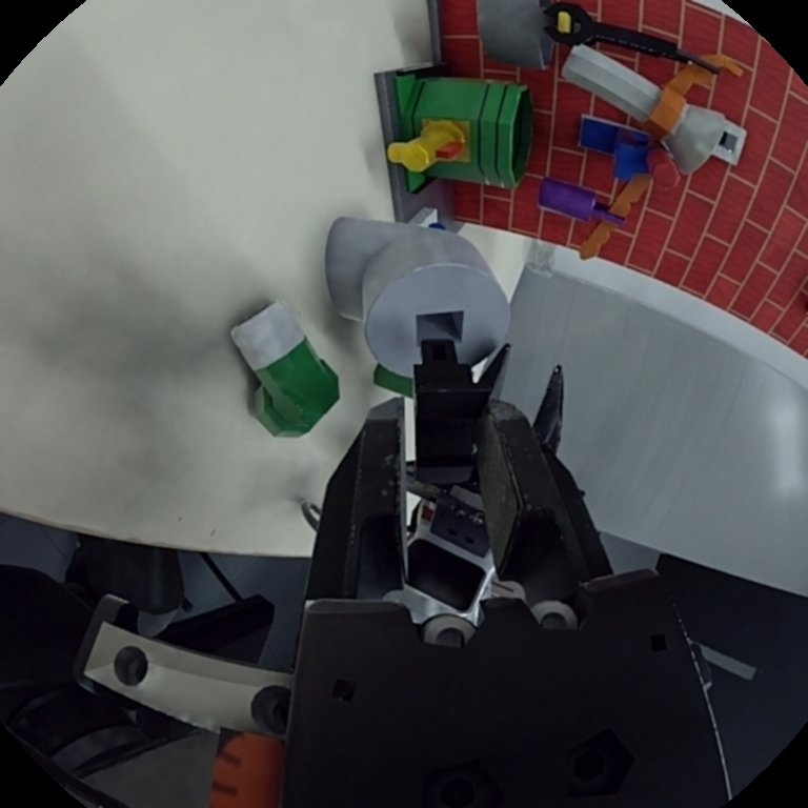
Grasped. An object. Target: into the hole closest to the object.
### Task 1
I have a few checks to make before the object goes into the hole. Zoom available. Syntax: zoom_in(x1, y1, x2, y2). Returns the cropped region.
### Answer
zoom_in(280, 220, 540, 480)
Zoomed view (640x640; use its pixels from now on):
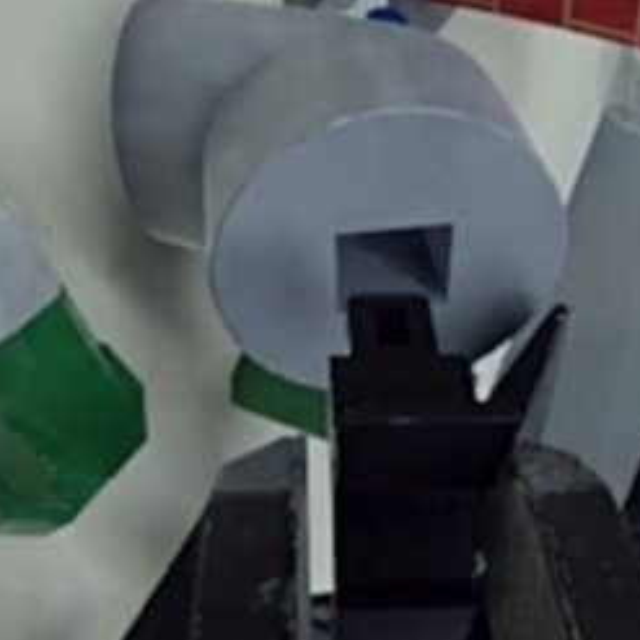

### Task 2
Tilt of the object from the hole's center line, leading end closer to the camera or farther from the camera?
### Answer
Farther

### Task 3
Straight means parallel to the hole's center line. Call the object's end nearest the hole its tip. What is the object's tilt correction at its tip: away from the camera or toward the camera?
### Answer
The tip needs 4.9° toward the camera.

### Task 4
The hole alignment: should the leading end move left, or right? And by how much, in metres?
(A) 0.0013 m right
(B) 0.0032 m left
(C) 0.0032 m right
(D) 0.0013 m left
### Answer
C

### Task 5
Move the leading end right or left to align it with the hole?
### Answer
Right

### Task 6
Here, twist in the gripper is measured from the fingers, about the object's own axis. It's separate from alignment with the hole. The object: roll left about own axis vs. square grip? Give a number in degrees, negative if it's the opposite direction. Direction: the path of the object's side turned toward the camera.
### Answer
-0.5

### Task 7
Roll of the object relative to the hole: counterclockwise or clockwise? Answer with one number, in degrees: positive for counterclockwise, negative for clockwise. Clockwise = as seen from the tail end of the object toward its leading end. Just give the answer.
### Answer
-2.0

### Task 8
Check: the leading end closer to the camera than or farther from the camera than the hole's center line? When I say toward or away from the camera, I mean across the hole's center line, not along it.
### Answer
Closer

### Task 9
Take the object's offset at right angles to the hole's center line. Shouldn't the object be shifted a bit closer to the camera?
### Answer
No

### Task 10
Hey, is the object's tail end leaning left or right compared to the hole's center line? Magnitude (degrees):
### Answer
Left, 4.7°

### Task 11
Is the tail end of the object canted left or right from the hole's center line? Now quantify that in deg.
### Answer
Left, 4.7°

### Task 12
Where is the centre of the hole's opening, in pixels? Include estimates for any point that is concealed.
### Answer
x=393, y=269

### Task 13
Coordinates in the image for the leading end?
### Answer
x=384, y=312

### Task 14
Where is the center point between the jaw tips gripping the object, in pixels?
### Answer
x=401, y=418

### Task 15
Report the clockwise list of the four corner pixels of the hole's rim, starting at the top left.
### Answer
x=334, y=233, x=454, y=222, x=447, y=303, x=337, y=314

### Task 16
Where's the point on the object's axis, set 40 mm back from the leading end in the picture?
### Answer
x=411, y=529

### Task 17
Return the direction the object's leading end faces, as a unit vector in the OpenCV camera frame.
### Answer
[-0.01, -0.74, 0.67]

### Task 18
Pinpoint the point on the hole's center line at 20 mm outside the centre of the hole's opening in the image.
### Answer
x=419, y=354

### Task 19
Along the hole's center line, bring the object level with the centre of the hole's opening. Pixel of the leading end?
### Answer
x=368, y=251

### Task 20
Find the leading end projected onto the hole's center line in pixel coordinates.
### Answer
x=412, y=331

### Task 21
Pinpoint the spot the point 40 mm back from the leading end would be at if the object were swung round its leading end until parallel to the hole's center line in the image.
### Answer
x=443, y=538
